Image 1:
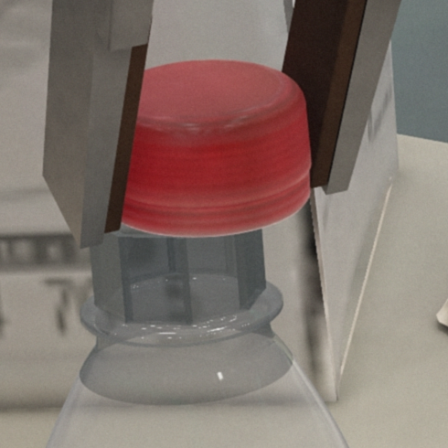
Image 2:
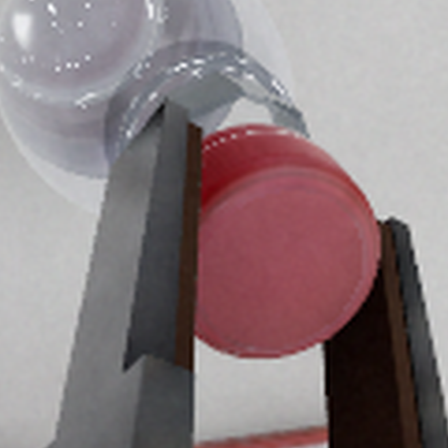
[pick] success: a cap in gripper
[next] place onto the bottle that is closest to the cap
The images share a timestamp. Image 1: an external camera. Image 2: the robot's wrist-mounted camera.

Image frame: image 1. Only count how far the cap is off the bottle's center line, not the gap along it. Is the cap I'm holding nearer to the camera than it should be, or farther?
It's nearer than it should be.
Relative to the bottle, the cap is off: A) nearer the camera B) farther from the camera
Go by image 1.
A
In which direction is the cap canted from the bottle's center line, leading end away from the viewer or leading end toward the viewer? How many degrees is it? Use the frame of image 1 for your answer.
Away, 4°
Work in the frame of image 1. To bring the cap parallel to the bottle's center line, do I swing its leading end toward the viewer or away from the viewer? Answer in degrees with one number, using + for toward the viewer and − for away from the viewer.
4
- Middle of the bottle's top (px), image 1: (173, 211)
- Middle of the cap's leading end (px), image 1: (207, 198)
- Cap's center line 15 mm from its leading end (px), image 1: (202, 107)
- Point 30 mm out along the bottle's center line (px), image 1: (158, 25)
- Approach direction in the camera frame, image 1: [0.08, 0.94, 0.33]
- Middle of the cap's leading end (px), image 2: (246, 220)
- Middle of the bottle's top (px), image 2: (239, 174)
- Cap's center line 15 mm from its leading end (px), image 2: (275, 261)
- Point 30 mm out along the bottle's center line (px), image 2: (310, 243)
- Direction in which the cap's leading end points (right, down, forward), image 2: [-0.24, -0.40, 0.89]
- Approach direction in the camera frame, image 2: [-0.29, -0.34, 0.90]
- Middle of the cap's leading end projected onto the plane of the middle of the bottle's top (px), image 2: (241, 214)
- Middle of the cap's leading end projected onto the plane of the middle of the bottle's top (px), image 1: (209, 216)
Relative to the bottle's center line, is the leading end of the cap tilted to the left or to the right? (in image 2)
Right
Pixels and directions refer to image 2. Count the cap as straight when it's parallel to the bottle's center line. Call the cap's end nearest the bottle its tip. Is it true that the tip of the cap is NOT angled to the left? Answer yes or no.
yes
